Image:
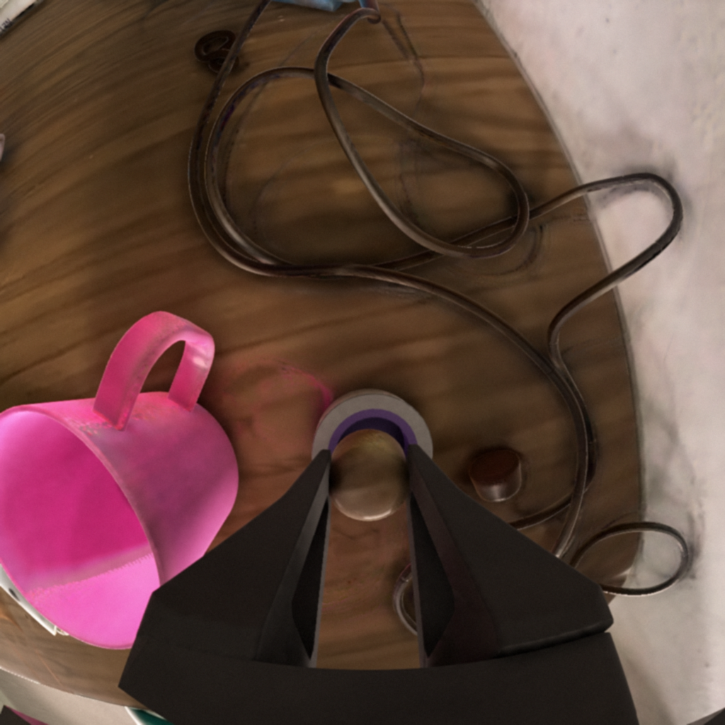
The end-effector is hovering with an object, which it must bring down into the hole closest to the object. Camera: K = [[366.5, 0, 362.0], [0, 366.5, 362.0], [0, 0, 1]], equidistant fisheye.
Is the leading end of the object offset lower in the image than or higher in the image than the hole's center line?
higher

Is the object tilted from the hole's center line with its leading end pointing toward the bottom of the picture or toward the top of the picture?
up

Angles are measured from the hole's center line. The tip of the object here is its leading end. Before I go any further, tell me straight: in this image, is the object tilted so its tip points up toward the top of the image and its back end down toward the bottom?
Yes

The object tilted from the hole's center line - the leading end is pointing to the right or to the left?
right

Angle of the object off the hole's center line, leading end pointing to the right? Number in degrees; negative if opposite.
3.6
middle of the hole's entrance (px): (373, 454)
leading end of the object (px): (367, 464)
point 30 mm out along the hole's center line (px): (380, 476)
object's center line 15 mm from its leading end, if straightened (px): (371, 478)
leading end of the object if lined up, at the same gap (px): (379, 471)
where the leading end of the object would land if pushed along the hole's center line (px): (363, 447)
